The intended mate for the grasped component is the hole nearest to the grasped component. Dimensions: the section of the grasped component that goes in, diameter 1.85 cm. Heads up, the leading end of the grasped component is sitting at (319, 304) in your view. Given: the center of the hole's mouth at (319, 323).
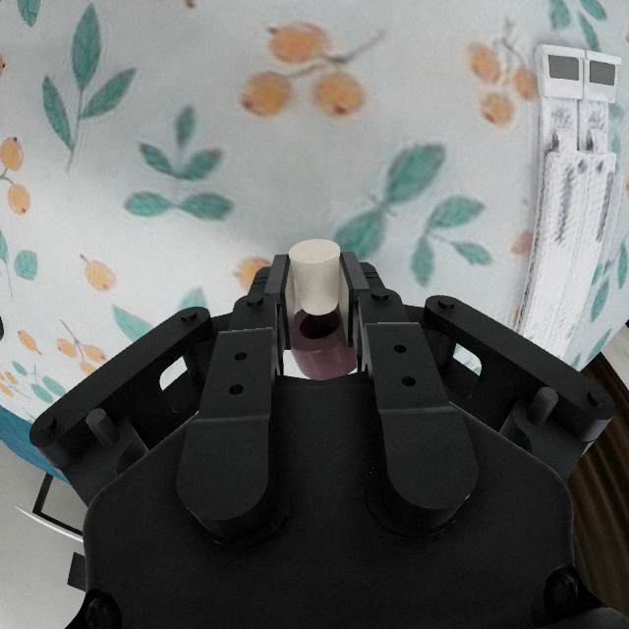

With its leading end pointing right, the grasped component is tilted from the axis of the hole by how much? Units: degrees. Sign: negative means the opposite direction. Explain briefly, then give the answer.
Leading end at (319, 304)
20 mm back along its center line: (315, 264)
If it were straight, that would be at (306, 265)
The difference has a component of 9.2 px right
At about 2.5 px/mm, that's 9.2 / 2.5 = 3.7 mm
Its back end leans asin(3.7 / 20) = 11° that way, so its leading end points left
So: -11
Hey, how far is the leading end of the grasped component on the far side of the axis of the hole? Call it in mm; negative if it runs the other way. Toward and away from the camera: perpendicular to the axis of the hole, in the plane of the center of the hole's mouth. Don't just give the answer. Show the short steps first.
Leading end at (319, 304), hole at (319, 323)
Gap along the axis ≈ 10.0 mm
Pushed straight in, it lands at (325, 321)
Its miss has a component of 0.8 px to the far side
Scale that way ≈ 1.36 px/mm
Offset = 0.8 / 1.36 = 0.6 mm
So: 0.6
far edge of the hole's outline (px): (315, 311)
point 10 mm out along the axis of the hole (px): (313, 306)
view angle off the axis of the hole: 52°
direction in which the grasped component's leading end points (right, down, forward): [0.09, 0.77, 0.64]
